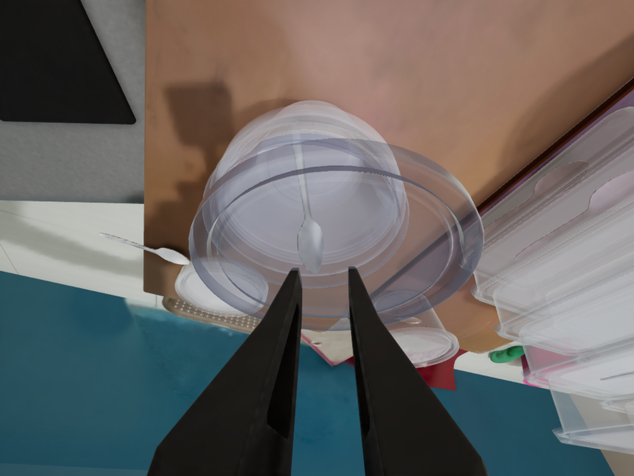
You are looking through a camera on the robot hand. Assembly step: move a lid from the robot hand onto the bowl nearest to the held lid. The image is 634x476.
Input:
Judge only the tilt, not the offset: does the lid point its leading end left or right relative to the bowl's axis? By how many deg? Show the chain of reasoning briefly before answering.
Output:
Leading end at (332, 262)
10 mm back along its center line: (333, 281)
If it were straight, that would be at (332, 281)
The difference has a component of 0.1 px right
At about 2.34 px/mm, that's 0.1 / 2.34 = 0.0 mm
Its tail end leans asin(0.0 / 10) = 0° that way
Answer: 0 degrees

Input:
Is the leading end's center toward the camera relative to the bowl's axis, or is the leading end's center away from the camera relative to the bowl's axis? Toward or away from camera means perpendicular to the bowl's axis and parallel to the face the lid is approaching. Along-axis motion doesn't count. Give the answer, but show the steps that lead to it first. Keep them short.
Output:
Leading end at (332, 262), bowl at (305, 233)
Gap along the axis ≈ 33.6 mm
Pushed straight on, it lands at (331, 213)
Its miss has a component of 20.2 px toward the camera
Scale that way ≈ 1.31 px/mm
Offset = 20.2 / 1.31 = 15.4 mm
Answer: Toward

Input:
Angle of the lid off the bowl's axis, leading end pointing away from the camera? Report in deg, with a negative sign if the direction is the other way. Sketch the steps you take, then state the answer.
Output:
If it were straight, the lid would be seen about 51° from end-on
It's seen about 54° from end-on
Its tail end leans 54 - 51 = 3° away from the camera, so its leading end points toward the camera
Answer: -3

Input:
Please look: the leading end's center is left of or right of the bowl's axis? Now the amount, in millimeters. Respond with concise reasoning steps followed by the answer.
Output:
Leading end at (332, 262), bowl at (305, 233)
Gap along the axis ≈ 33.6 mm
Pushed straight on, it lands at (331, 213)
Its miss has a component of 24.9 px right
Scale that way ≈ 1.78 px/mm
Offset = 24.9 / 1.78 = 14.0 mm
Answer: 14.0 mm right
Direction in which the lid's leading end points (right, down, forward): [0.02, -0.75, 0.66]
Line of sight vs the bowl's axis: 45 degrees
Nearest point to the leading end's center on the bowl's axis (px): (302, 281)
